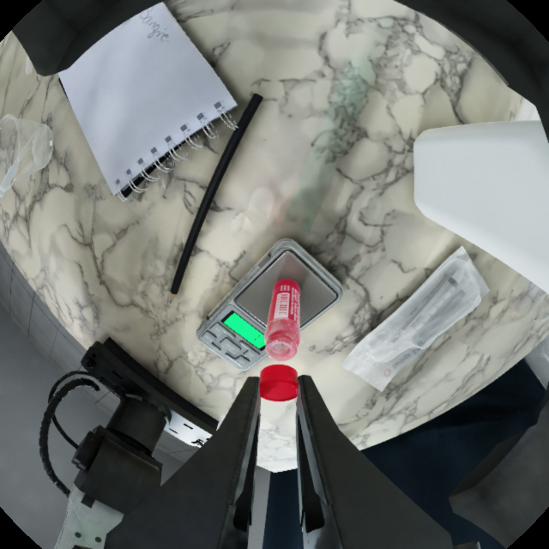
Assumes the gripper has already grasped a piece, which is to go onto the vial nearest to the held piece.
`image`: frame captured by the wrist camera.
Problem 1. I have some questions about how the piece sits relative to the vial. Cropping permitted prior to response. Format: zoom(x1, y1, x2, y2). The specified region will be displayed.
zoom(220, 300, 330, 410)
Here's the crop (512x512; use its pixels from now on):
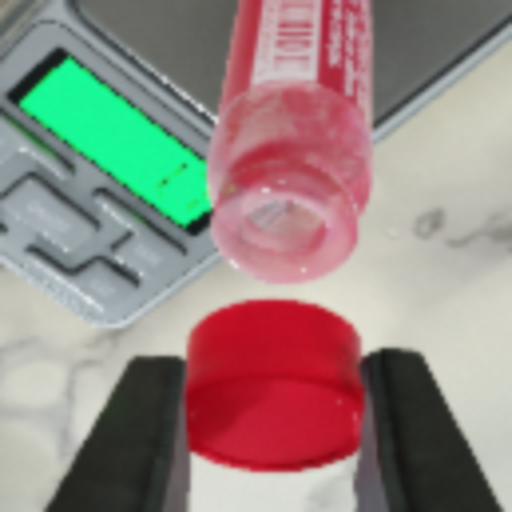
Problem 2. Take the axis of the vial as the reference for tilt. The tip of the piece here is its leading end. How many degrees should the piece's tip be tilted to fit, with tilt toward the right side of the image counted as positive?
4°
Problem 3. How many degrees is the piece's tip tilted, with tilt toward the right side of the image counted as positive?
-4°
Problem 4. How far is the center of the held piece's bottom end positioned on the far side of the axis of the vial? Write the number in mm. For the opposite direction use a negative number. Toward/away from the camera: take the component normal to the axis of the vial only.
-3.2
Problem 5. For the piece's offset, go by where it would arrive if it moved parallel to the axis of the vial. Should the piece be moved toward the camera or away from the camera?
away from the camera
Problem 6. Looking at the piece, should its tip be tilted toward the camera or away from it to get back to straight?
away
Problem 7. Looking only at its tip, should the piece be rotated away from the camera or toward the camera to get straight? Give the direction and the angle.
Away from the camera, 8°
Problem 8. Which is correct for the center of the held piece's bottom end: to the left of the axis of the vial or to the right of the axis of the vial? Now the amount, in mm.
0.1 mm right
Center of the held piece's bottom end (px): (274, 345)
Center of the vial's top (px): (283, 237)
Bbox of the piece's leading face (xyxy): [187, 296, 361, 389]
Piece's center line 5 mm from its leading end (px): (273, 392)
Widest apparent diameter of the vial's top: 148 px
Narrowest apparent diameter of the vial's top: 106 px
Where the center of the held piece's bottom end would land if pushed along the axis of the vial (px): (287, 214)
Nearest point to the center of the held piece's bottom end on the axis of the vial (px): (271, 367)
